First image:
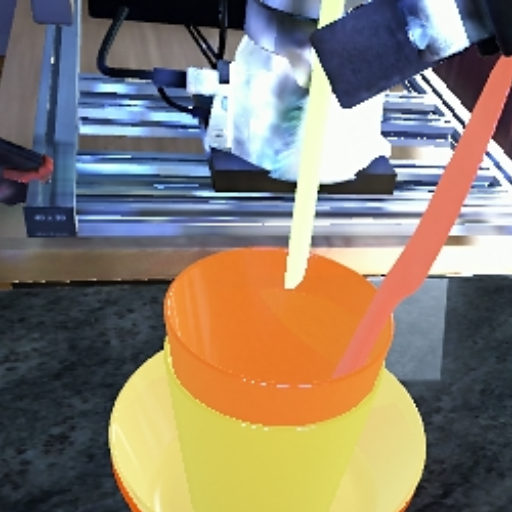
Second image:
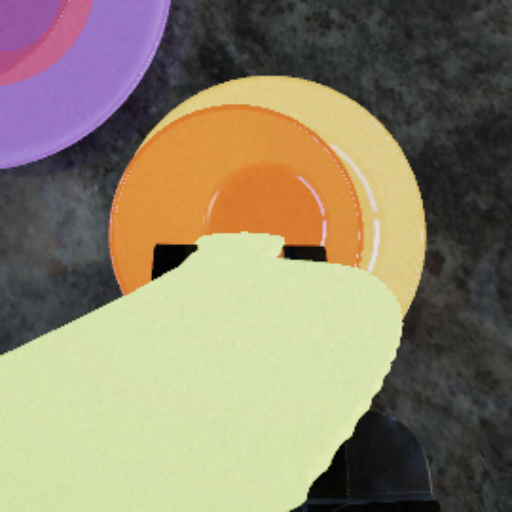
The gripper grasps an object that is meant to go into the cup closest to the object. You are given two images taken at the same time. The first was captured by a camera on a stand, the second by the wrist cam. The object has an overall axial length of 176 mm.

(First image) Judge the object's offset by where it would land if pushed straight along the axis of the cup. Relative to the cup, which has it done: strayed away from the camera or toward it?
away
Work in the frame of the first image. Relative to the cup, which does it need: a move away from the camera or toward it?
toward
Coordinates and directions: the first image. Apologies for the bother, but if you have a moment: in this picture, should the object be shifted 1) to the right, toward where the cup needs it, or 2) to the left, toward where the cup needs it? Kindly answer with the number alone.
2
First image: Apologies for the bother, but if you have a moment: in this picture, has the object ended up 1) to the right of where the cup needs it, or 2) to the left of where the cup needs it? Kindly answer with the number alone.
1
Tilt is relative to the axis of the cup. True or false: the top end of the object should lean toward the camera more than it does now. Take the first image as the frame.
True
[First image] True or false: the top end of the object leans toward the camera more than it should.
False
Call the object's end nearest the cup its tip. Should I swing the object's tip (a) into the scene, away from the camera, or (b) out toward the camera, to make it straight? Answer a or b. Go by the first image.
a
